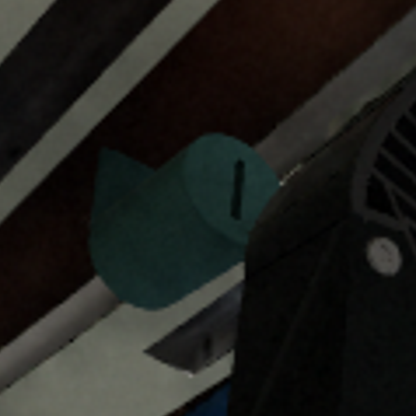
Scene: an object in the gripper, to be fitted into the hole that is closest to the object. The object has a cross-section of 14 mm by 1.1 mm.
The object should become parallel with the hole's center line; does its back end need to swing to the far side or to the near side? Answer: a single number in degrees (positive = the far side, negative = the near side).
12
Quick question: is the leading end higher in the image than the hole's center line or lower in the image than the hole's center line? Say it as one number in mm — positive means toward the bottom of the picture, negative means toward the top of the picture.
5
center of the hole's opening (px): [237, 188]
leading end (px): [327, 154]
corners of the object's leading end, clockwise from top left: [328, 123], [333, 125], [325, 186], [320, 184]
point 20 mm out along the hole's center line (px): [302, 141]
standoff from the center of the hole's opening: 22 mm
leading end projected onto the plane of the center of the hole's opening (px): [255, 204]
